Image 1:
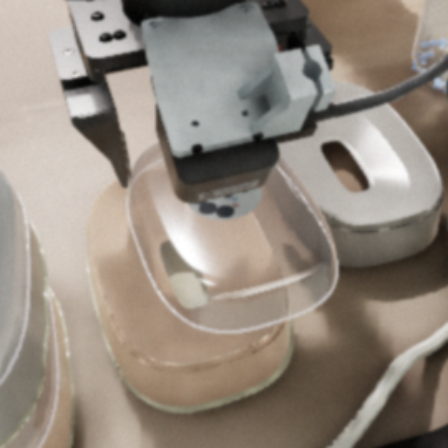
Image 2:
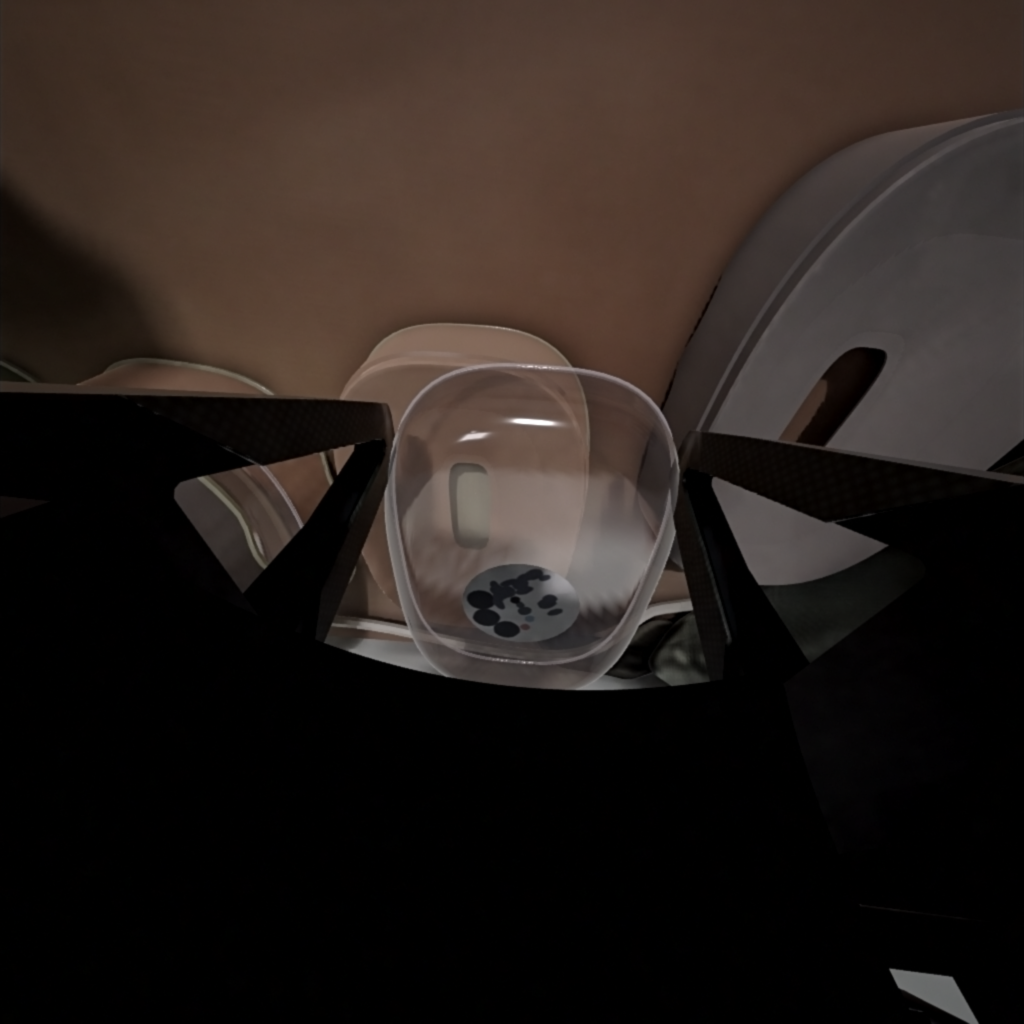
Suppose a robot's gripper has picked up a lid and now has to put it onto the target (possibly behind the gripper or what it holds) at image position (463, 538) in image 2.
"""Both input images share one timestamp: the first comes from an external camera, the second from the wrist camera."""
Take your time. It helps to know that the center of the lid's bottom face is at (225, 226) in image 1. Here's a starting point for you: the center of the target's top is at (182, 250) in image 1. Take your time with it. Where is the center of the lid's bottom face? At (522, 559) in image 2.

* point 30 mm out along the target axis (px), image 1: (179, 211)
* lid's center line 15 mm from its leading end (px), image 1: (224, 205)
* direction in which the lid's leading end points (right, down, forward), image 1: [0.03, 0.75, 0.66]
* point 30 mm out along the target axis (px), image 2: (448, 600)
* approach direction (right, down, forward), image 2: [0.06, -0.63, 0.77]
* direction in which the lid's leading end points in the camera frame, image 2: [0.07, -0.57, 0.82]
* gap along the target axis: 9.6 mm
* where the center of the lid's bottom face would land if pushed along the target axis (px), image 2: (523, 542)
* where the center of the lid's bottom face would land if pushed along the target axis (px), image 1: (225, 238)

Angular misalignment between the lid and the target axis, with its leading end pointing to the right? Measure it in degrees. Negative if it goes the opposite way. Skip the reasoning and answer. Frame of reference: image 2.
+1

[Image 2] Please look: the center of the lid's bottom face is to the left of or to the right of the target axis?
right

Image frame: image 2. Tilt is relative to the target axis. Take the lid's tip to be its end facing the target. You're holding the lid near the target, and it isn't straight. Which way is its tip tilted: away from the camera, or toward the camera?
away
